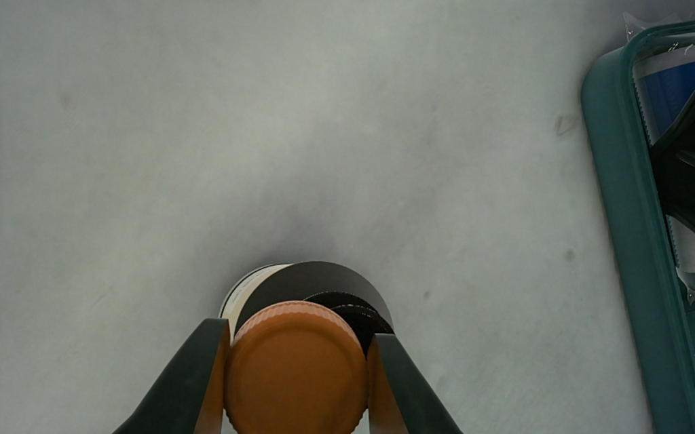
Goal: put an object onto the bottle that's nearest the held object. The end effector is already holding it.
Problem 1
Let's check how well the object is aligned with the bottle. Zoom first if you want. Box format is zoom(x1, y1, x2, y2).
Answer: zoom(100, 64, 470, 434)
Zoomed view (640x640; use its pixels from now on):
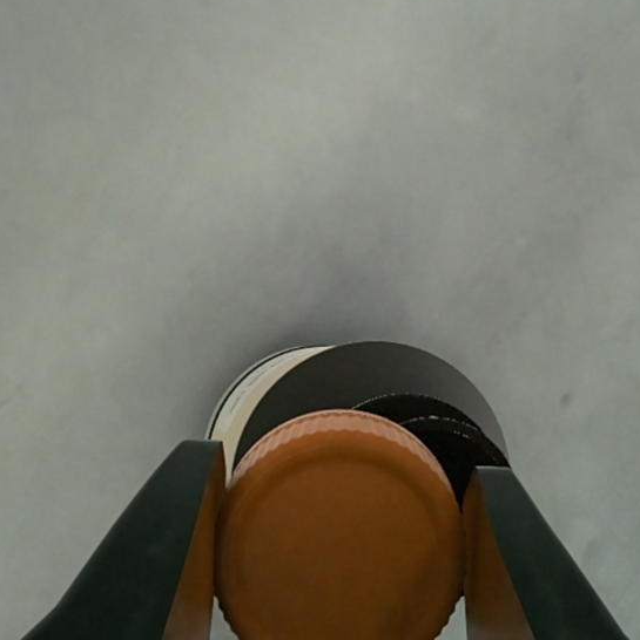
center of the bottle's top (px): [433, 510]
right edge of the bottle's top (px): [521, 507]
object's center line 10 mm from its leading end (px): [339, 546]
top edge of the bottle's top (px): [433, 417]
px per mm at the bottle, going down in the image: 7.8
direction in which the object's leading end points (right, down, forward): [-0.08, 0.01, 1.00]
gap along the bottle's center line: 5 mm
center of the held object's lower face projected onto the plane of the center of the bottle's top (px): [331, 522]
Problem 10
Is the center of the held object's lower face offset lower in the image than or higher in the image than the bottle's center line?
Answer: lower
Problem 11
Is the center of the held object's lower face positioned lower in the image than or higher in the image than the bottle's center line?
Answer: lower
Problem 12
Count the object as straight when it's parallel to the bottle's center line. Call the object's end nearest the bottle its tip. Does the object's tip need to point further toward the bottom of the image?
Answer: Yes
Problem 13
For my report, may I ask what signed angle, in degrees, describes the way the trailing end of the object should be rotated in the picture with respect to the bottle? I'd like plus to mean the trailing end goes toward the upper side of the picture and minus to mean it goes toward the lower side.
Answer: +4°
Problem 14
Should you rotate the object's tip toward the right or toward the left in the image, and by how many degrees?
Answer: Toward the left, 10°
